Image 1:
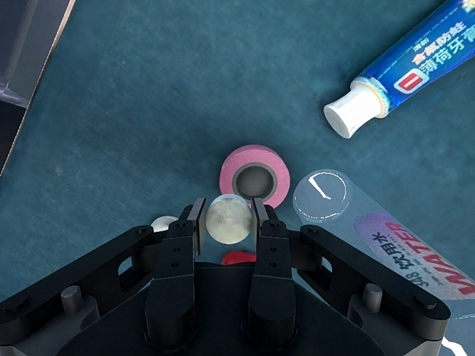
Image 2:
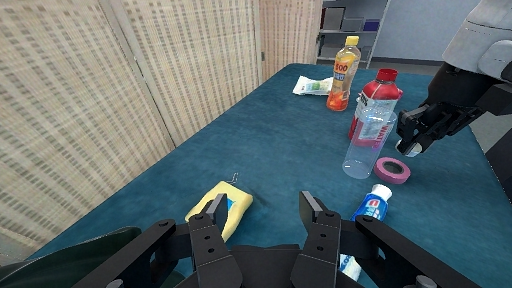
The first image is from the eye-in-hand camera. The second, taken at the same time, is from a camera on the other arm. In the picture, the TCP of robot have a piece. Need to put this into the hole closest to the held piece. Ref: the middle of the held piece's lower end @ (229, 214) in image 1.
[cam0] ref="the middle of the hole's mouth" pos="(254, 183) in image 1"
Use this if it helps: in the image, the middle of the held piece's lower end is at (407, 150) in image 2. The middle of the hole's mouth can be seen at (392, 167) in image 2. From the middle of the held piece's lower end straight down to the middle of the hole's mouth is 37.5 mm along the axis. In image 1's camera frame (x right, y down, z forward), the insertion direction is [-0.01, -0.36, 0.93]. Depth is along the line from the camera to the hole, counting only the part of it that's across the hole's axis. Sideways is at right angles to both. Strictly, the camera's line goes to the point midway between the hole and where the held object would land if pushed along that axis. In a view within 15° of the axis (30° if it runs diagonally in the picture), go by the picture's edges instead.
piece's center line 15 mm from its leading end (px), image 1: (229, 220)
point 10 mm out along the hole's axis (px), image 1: (255, 188)
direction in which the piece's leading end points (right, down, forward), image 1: [-0.01, -0.09, 1.00]
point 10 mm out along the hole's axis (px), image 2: (394, 164)
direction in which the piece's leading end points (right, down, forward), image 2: [0.02, 0.57, 0.82]
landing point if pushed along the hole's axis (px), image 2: (399, 163)
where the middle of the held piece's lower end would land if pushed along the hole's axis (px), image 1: (230, 193)

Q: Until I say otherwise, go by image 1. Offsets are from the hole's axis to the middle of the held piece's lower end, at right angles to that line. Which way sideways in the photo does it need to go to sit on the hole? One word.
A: right

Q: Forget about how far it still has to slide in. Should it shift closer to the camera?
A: Yes

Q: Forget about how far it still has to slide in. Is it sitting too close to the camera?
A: No

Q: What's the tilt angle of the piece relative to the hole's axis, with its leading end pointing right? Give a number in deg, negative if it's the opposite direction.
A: -1

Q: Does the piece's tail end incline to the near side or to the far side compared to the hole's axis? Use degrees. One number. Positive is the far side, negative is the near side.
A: -16

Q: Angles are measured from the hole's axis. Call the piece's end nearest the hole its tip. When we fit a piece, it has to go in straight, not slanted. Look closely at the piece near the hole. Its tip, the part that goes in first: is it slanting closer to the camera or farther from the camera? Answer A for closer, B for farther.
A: B
